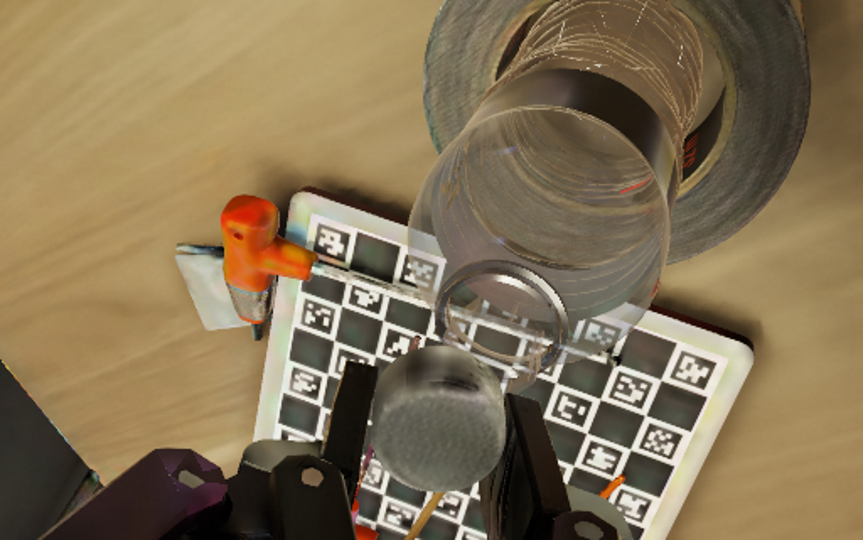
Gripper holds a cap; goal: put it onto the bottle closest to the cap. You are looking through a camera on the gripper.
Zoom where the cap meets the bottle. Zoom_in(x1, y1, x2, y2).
zoom_in(330, 270, 570, 510)
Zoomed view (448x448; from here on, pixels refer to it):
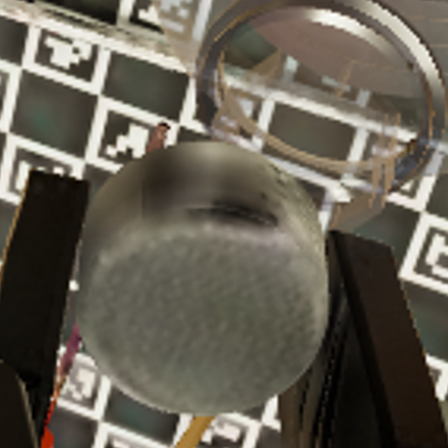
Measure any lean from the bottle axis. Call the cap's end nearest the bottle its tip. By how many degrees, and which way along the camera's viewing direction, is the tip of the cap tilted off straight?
6.3° away from the camera
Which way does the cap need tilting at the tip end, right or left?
Right
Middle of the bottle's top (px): (297, 167)
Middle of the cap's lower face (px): (202, 248)
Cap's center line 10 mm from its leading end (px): (202, 307)
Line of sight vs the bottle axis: 36.1°
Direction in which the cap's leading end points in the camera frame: [0.01, -0.47, 0.88]
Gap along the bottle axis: 17.9 mm
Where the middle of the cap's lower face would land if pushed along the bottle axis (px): (244, 156)
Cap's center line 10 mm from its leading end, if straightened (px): (175, 306)
